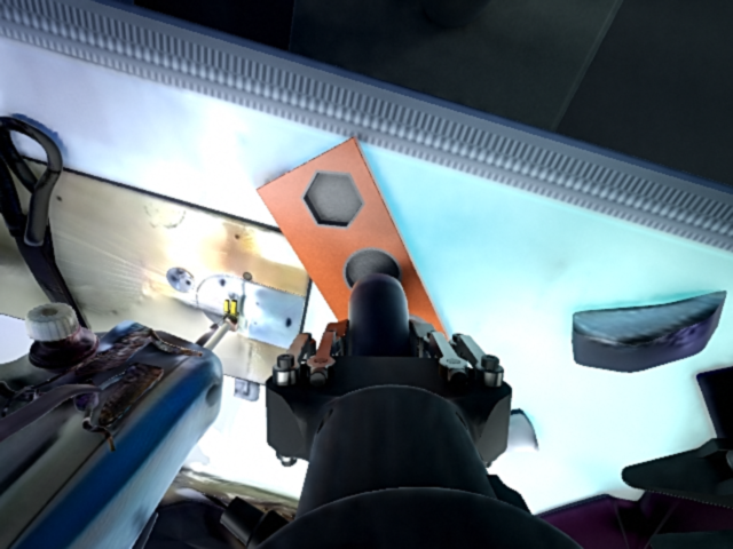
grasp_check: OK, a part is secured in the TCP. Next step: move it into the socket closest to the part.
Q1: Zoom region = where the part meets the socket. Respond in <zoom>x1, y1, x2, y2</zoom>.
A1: <zoom>260, 230, 440, 410</zoom>
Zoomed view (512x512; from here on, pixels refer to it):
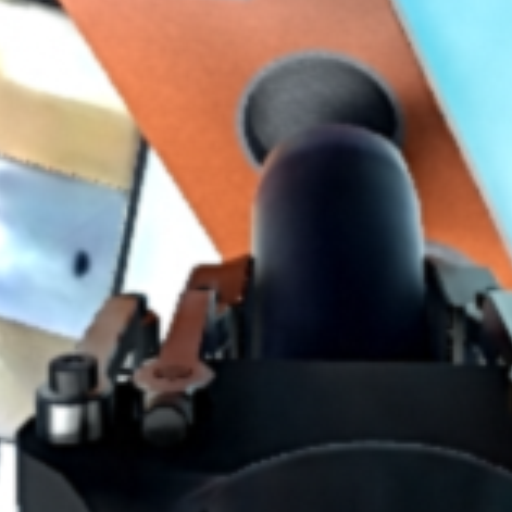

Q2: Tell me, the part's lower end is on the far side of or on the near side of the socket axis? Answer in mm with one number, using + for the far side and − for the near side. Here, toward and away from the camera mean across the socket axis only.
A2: 8.6

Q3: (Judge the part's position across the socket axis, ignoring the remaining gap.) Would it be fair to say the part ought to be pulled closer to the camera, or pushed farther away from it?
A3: pulled

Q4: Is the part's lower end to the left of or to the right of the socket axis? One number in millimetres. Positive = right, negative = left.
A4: 6.5

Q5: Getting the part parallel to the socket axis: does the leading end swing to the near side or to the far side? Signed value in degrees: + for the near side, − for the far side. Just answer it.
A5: -9

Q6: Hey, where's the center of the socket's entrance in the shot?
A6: [319, 128]

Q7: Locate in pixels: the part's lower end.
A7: [334, 179]

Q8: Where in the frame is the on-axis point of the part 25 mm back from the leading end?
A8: [336, 244]

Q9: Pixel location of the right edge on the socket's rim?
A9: [396, 142]

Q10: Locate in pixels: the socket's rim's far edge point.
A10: [308, 192]

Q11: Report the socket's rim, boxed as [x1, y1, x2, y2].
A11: [243, 57, 397, 194]

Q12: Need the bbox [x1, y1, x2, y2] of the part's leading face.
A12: [261, 121, 407, 231]

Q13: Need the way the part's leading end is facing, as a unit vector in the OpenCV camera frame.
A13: [0.00, -0.61, 0.79]

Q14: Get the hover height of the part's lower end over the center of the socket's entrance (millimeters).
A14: 11.3

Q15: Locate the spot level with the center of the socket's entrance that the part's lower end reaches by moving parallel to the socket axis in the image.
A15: [337, 158]
